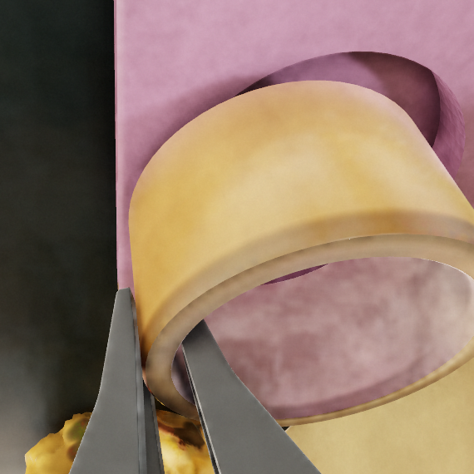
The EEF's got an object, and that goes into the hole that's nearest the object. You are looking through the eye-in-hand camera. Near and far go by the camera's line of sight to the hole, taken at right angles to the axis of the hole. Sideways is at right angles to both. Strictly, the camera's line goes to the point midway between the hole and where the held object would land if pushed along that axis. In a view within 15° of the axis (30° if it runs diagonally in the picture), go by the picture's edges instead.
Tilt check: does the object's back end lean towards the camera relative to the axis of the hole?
no

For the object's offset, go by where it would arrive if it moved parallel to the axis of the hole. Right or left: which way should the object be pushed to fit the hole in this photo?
It should be pushed to the right.

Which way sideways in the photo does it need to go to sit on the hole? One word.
right

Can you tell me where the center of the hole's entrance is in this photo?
[314, 191]

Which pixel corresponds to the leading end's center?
[272, 211]

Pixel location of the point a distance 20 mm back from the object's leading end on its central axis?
[290, 264]

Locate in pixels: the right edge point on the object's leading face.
[423, 151]

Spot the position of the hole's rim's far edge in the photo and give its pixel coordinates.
[342, 272]

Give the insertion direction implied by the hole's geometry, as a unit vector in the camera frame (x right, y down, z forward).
[-0.08, -0.74, 0.66]

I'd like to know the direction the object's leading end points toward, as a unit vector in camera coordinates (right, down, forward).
[-0.09, -0.78, 0.62]

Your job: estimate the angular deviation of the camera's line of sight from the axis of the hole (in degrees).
44

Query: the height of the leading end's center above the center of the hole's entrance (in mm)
7

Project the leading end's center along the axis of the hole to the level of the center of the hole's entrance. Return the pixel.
[267, 195]

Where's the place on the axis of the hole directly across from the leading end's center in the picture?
[321, 207]
